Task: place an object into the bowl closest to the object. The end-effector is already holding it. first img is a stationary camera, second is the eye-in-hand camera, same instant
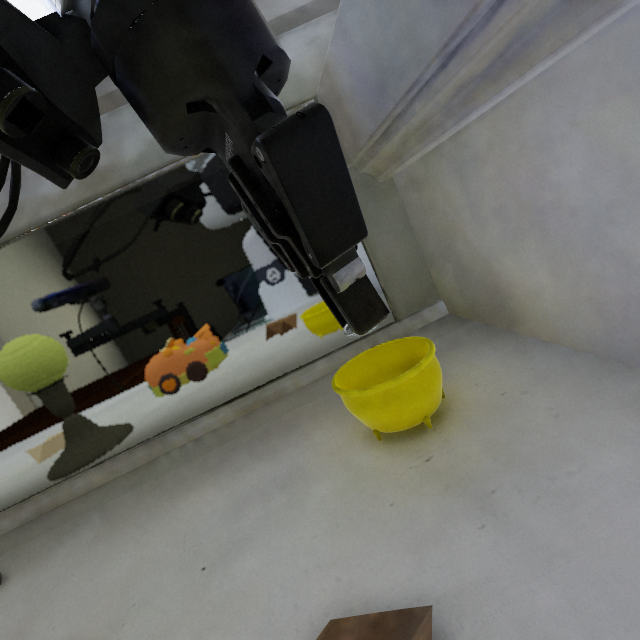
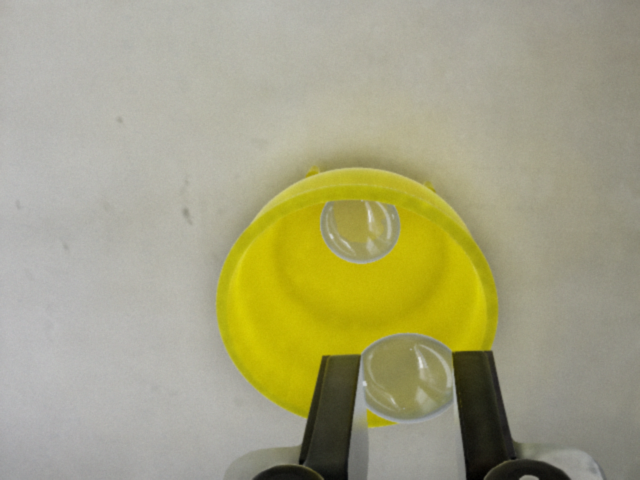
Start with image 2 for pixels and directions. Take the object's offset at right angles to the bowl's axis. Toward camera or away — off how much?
0.7 mm toward the camera.
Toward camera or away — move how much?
0.7 mm away from the camera.
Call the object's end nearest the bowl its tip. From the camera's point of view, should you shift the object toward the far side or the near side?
The far side
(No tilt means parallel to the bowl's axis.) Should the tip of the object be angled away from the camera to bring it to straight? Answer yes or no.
yes
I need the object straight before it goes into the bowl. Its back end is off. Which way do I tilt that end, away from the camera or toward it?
Toward the camera.
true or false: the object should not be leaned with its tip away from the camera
false
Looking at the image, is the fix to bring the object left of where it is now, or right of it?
The fix is to bring it left.
